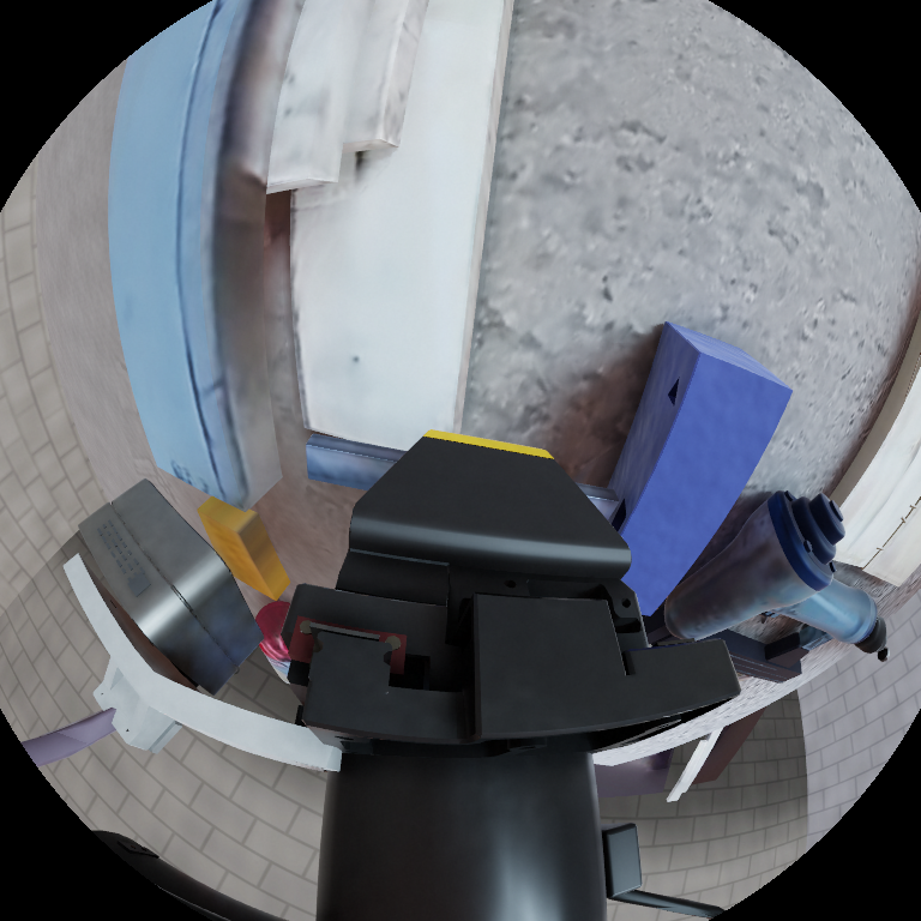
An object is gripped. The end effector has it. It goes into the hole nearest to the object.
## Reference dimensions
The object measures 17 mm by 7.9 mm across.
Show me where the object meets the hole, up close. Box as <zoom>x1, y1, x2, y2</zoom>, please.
<zoom>540, 440, 690, 590</zoom>
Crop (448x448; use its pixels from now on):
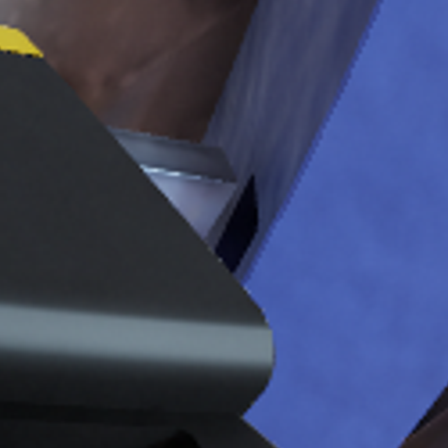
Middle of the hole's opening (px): [228, 252]
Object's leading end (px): [206, 208]
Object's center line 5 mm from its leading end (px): [176, 203]
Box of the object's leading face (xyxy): [173, 145, 242, 269]
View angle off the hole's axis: 74°
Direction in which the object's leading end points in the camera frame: [0.98, 0.18, 0.11]
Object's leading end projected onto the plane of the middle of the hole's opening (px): [230, 214]
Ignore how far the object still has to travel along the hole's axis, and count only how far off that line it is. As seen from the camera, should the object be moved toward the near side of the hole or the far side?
near
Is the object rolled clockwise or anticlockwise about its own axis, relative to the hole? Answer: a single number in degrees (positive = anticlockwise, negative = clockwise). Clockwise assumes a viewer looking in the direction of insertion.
0
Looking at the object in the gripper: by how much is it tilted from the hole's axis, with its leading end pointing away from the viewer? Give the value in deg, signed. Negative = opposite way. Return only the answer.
17
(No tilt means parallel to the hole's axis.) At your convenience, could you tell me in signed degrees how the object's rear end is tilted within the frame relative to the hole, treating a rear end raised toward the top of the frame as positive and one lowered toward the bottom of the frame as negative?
-5°
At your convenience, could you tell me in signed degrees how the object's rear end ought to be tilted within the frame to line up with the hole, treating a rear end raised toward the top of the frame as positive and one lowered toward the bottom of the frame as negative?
+5°
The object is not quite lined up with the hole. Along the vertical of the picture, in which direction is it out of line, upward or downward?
Upward
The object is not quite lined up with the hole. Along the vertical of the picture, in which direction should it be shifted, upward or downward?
Downward
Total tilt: 17°
